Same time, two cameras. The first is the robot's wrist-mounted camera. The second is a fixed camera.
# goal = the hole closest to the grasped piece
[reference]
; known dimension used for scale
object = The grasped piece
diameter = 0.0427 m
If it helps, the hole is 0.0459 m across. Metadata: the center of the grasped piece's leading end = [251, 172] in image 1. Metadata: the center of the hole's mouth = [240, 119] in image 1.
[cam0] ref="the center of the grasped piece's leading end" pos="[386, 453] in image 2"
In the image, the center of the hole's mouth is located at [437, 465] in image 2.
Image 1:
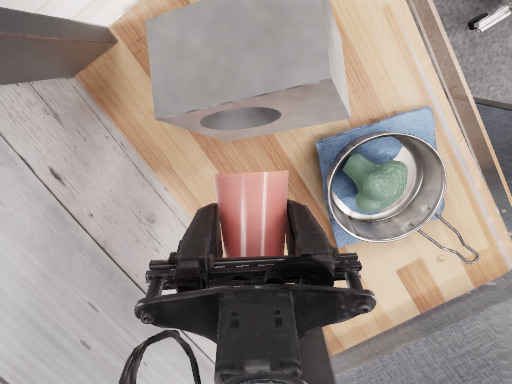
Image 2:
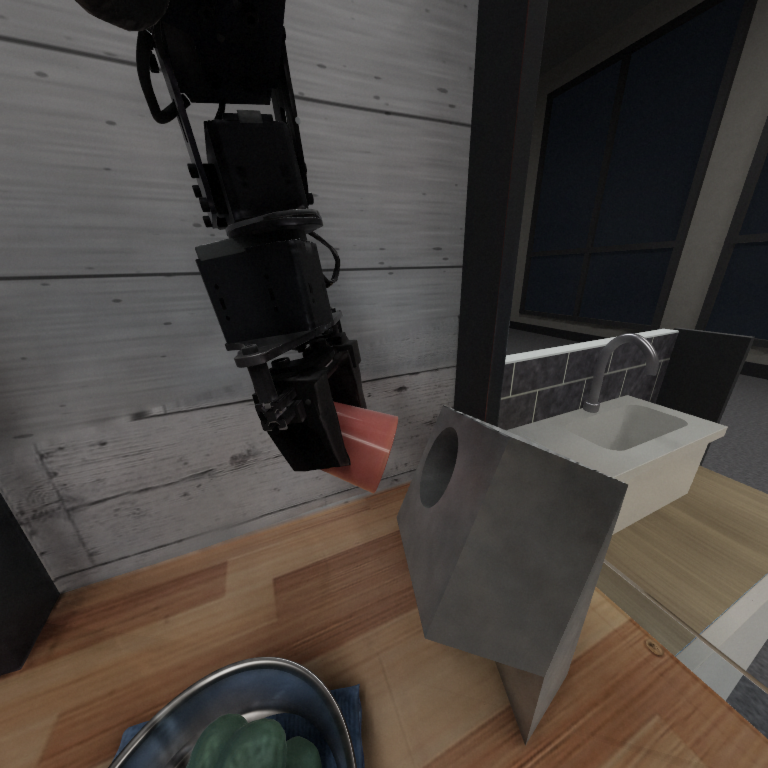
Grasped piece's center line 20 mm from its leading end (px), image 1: [252, 207]
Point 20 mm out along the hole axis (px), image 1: [244, 154]
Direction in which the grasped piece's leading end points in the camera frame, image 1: [-0.05, -1.00, -0.05]
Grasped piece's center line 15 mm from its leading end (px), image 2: [360, 445]
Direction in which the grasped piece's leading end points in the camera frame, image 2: [0.95, 0.32, 0.00]
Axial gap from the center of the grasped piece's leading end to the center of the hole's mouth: 30 mm
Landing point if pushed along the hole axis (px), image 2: [435, 472]
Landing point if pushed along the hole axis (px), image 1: [245, 120]
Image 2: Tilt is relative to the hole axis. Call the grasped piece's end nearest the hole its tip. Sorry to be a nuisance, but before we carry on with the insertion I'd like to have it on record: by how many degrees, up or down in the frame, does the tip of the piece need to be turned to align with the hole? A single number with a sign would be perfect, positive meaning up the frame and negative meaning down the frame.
-3°
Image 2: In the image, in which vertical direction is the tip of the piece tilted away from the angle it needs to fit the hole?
Up
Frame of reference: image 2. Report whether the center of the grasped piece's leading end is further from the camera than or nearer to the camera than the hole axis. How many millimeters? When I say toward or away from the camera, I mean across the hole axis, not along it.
0 mm
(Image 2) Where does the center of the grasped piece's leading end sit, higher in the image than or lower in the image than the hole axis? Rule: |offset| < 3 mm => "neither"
Lower
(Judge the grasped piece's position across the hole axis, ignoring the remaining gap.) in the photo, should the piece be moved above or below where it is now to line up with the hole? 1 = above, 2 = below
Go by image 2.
1
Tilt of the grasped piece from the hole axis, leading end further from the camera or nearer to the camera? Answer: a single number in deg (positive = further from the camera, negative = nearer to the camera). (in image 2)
-6
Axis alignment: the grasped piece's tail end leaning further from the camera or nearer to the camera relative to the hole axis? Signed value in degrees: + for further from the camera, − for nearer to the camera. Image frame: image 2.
6
